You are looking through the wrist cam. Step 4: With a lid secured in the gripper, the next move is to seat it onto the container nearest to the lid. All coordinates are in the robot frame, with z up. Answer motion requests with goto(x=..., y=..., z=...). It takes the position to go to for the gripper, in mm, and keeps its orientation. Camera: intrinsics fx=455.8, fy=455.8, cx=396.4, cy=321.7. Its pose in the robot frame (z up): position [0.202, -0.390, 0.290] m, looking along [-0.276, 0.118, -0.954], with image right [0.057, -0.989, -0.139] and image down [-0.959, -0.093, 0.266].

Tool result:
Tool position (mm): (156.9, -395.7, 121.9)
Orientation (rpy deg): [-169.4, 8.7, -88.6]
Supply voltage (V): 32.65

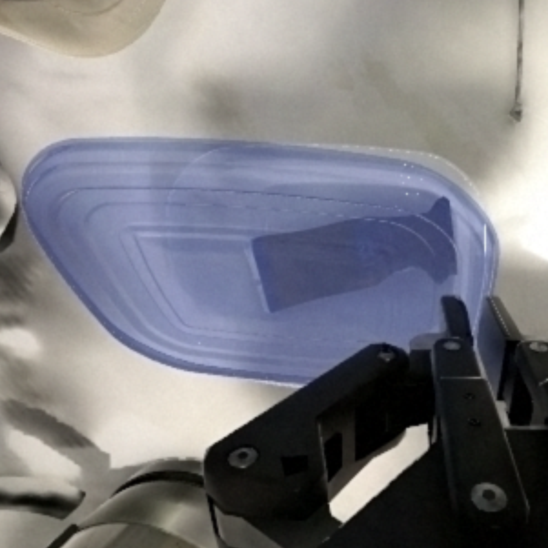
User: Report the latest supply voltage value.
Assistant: 32.65 V
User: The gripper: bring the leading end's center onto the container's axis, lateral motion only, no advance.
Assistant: goto(x=155.2, y=-400.6, z=121.9)
